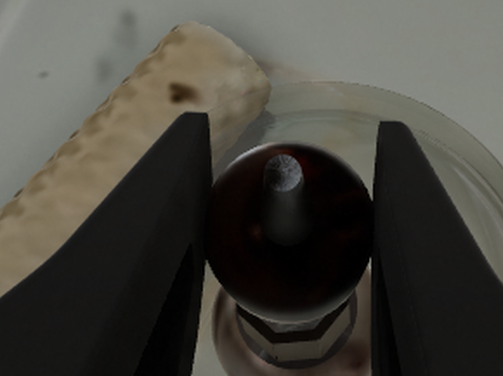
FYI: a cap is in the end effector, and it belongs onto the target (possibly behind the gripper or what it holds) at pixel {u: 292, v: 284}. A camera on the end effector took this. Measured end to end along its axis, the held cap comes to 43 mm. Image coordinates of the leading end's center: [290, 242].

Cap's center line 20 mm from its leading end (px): [287, 215]
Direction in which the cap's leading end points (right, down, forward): [0.00, 0.40, 0.92]
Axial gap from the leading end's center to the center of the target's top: 5.0 mm
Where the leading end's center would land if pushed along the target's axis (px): [293, 254]
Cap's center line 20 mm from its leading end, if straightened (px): [279, 184]

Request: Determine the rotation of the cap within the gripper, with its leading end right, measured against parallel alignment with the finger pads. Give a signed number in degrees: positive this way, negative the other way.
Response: 0

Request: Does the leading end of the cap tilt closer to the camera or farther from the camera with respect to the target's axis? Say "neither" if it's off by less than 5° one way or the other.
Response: Farther

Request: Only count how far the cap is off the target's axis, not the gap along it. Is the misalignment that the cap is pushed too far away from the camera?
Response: Yes

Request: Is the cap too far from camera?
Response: Yes

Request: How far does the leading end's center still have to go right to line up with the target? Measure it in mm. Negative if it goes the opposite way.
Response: -0.9

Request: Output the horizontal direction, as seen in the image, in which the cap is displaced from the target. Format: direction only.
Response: right

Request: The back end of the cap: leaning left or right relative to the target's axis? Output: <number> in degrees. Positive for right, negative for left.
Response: 1
